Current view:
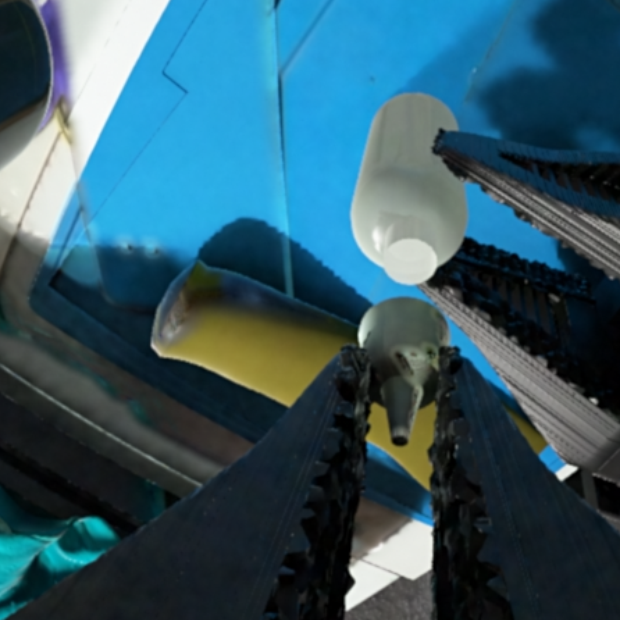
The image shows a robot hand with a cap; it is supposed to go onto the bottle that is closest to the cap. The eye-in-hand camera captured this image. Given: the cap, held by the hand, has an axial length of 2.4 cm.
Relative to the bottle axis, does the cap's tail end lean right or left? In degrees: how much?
0 deg
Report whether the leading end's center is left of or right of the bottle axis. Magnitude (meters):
Left, 0.0002 m
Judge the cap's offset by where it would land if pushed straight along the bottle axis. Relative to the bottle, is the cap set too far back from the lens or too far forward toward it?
Too far forward toward the lens, 2.9 mm.
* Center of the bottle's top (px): (410, 262)
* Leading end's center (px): (405, 332)
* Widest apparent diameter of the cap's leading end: 90 px
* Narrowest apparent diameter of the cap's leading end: 70 px
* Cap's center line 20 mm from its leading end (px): (400, 421)
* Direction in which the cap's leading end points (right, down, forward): [0.05, -0.45, 0.89]
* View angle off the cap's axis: 39 deg
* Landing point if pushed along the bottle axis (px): (409, 249)
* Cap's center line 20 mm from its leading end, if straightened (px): (400, 419)
